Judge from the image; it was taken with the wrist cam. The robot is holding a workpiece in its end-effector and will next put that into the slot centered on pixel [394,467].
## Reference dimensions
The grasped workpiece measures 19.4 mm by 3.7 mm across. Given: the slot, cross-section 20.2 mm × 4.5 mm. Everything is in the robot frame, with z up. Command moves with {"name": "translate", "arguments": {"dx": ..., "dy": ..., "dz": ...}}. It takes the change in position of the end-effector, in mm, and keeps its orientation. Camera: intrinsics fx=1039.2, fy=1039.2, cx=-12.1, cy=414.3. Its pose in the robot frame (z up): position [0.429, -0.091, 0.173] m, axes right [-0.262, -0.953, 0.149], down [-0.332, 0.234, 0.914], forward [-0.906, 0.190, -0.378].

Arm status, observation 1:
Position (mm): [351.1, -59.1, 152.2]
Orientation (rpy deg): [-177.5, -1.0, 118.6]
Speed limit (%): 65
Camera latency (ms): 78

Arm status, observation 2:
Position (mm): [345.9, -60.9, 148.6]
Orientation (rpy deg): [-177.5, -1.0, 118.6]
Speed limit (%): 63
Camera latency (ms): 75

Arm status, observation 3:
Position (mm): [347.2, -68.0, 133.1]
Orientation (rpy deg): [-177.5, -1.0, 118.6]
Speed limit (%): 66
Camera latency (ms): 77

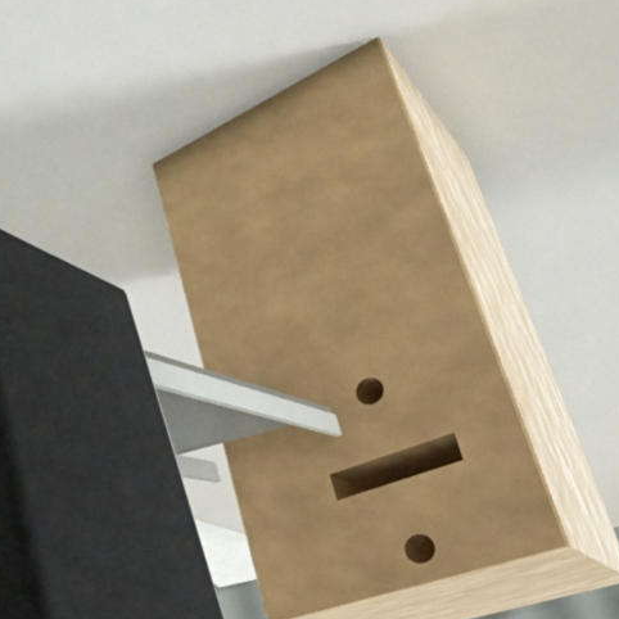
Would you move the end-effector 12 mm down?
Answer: {"name": "translate", "arguments": {"dx": 0.0, "dy": 0.0, "dz": -12.0}}
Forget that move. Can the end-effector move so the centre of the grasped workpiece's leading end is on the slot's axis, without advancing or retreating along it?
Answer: {"name": "translate", "arguments": {"dx": 2.5, "dy": -5.6, "dz": -0.6}}
